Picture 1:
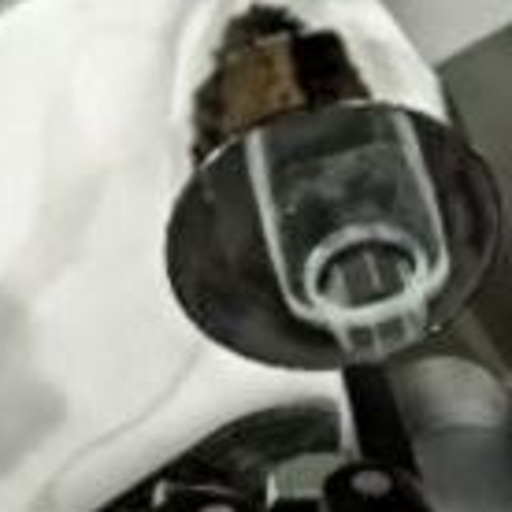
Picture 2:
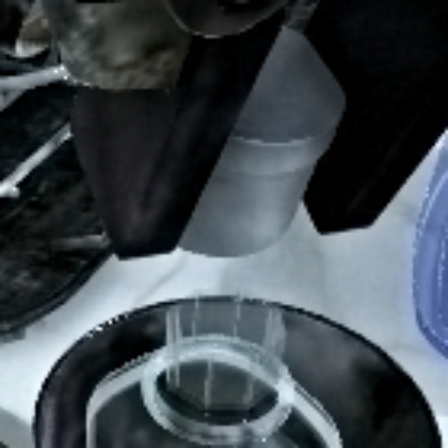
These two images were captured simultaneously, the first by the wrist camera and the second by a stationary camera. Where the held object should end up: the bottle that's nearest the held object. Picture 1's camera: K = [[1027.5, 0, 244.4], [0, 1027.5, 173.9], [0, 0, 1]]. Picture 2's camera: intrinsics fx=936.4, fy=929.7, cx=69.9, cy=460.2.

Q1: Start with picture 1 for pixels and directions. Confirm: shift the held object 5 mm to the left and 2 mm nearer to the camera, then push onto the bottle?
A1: No. Swing the held object's tail end 14° further from the camera, pivoting on its leading end. Then make that move, and slide it straight on.
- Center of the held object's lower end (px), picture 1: (437, 416)
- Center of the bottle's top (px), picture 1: (379, 323)
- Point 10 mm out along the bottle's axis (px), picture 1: (391, 362)
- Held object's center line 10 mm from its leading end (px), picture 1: (449, 452)
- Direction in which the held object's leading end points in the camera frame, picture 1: [-0.02, -0.35, 0.94]
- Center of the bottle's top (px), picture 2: (226, 321)
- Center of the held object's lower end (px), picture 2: (208, 193)
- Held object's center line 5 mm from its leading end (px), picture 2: (218, 164)
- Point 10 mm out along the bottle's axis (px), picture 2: (234, 266)
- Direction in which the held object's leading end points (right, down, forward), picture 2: [-0.13, 0.51, 0.85]
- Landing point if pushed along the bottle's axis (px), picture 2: (194, 327)
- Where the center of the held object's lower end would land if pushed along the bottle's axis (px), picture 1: (407, 322)
